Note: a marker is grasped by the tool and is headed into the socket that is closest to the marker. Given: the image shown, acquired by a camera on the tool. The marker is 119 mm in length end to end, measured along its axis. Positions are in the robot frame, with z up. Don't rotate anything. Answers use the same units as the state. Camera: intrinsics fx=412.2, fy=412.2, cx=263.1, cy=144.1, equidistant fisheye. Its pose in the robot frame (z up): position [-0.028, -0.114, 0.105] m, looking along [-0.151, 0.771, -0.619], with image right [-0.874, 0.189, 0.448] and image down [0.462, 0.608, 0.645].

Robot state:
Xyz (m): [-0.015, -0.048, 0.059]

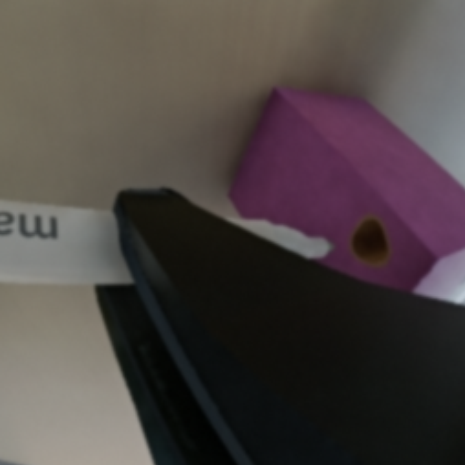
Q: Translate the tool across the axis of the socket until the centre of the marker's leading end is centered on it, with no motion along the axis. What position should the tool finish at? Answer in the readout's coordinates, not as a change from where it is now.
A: [-0.015, -0.048, 0.060]
